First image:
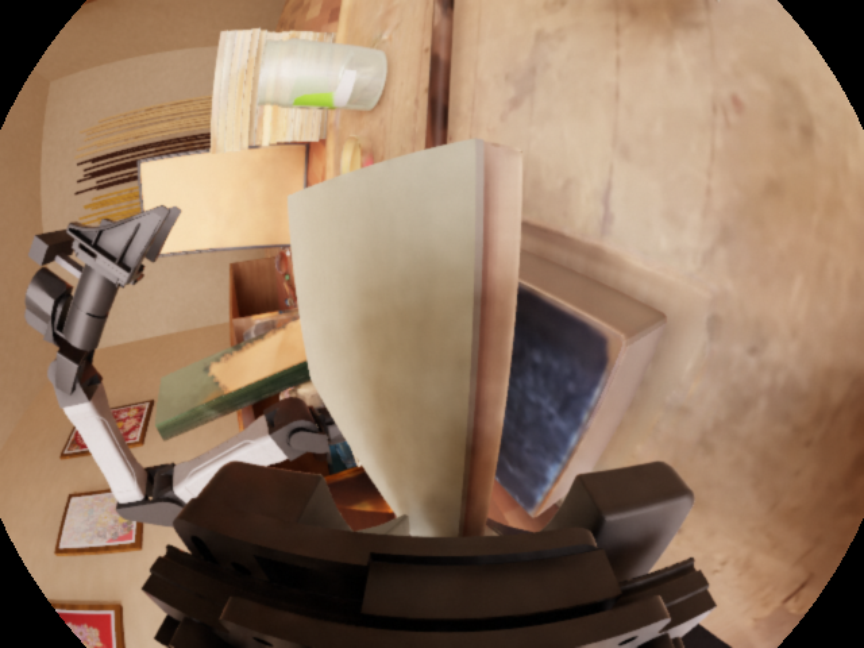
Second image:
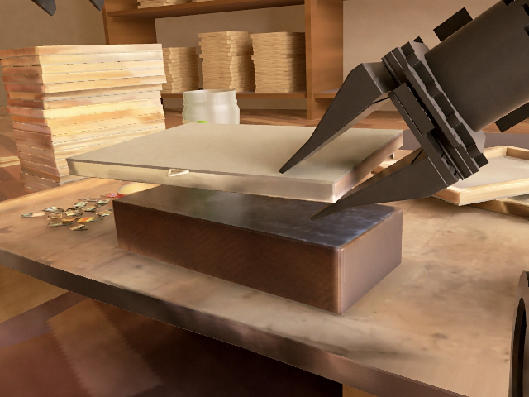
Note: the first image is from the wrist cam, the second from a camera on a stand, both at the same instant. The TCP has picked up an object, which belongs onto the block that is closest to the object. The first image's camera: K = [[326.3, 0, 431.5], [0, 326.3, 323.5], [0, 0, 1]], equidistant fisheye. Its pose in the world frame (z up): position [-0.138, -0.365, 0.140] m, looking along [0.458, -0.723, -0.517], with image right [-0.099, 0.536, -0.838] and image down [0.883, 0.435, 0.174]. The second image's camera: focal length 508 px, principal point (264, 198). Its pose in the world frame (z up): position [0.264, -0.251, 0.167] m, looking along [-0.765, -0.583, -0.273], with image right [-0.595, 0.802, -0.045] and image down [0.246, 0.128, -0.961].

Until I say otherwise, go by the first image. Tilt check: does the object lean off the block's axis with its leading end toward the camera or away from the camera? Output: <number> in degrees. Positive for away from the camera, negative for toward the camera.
-1

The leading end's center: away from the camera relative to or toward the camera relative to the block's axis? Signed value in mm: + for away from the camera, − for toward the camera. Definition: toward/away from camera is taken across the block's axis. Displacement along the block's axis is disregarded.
0.9

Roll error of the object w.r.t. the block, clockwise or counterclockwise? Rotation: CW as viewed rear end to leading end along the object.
Counterclockwise

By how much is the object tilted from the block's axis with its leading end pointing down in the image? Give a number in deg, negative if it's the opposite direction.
-2

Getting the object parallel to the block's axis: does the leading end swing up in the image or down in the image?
Down
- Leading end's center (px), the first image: (357, 334)
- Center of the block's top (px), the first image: (416, 321)
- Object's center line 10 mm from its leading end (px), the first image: (340, 338)
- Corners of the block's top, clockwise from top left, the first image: (351, 206), (629, 339), (533, 521), (350, 315)
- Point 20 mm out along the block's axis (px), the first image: (386, 327)
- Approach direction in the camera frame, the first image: [0.84, -0.17, 0.52]
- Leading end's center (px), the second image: (242, 159)
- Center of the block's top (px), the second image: (246, 203)
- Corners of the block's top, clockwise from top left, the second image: (107, 200), (188, 176), (404, 207), (342, 249)
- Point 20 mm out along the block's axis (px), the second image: (244, 180)
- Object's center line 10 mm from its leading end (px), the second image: (241, 147)
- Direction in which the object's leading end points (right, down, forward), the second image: [0.06, 0.95, 0.31]
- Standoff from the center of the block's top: 37.4 mm
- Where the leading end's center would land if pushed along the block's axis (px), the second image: (244, 203)
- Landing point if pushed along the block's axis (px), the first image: (416, 322)
